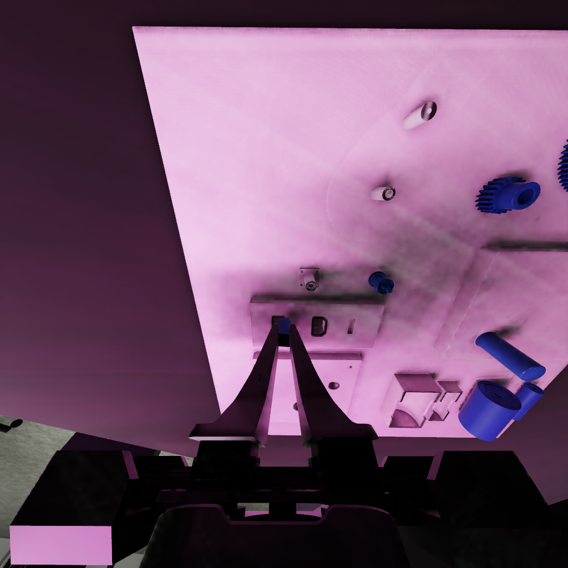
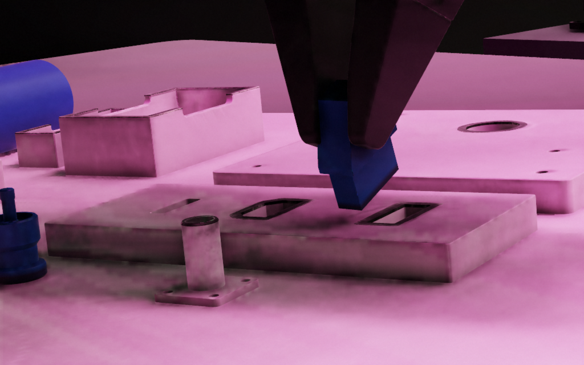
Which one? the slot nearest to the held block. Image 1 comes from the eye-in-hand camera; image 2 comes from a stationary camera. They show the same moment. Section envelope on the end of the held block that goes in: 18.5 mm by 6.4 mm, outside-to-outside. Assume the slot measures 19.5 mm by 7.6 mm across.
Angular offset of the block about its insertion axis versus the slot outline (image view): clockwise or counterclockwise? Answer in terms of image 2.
clockwise
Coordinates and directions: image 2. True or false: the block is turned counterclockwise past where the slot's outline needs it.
False
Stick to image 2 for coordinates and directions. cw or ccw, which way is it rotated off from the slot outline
cw
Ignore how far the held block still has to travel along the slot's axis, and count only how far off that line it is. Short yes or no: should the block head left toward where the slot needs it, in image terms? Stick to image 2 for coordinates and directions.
No
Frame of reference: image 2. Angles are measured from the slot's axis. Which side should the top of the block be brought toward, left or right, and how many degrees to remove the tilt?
Right, 9°
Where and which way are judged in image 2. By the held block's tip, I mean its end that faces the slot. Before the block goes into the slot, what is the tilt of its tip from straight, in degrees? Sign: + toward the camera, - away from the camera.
-18°
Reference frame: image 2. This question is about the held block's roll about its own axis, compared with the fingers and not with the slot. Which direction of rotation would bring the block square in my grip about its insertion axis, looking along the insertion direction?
Counterclockwise
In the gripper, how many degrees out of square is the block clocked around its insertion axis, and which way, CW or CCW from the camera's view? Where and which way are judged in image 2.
5° CW
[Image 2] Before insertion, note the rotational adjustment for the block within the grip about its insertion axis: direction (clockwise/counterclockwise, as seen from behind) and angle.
Counterclockwise, 5°
